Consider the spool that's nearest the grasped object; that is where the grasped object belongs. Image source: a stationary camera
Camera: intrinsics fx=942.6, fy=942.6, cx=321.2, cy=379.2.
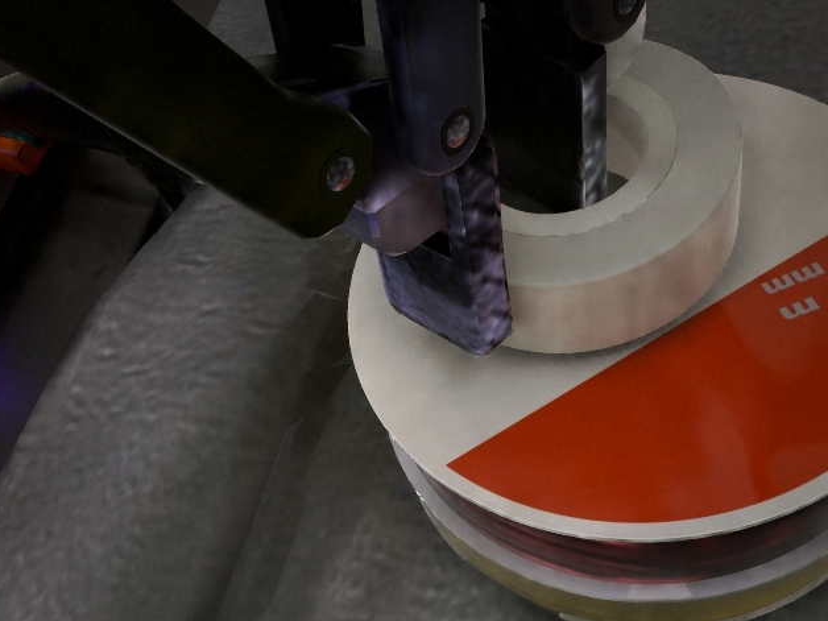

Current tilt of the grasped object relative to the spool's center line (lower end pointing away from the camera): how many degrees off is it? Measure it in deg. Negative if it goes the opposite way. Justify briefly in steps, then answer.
If it were straight, the grasped object would be seen about 41° from end-on
It's seen about 41° from end-on
Its top leans 41 - 41 = 0°
Answer: 0

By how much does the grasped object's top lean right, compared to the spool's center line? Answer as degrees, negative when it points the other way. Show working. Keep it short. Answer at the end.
Lower end at (571, 225)
10 mm back along its center line: (565, 187)
If it were straight, that would be at (566, 186)
The difference has a component of 1.4 px left
At about 6.15 px/mm, that's 1.4 / 6.15 = 0.2 mm
Its top leans asin(0.2 / 10) = 1° that way, so its lower end points right
Answer: -1

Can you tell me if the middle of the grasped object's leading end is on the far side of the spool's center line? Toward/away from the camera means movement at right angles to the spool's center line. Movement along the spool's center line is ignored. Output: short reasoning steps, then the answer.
Lower end at (571, 225), spool at (623, 269)
Gap along the axis ≈ 2.8 mm
Pushed straight on, it lands at (572, 235)
Its miss has a component of 39.9 px away from the camera
Scale that way ≈ 4.41 px/mm
Offset = 39.9 / 4.41 = 9.0 mm
Answer: Yes

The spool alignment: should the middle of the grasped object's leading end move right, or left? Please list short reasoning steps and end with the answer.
Lower end at (571, 225), spool at (623, 269)
Gap along the axis ≈ 2.8 mm
Pushed straight on, it lands at (572, 235)
Its miss has a component of 47.9 px left
Scale that way ≈ 5.94 px/mm
Offset = 47.9 / 5.94 = 8.1 mm
Answer: Right
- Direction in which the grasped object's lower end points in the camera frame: [0.31, 0.52, 0.80]
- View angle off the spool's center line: 38°
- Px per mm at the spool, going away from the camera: 4.6
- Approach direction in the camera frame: [0.29, 0.53, 0.80]
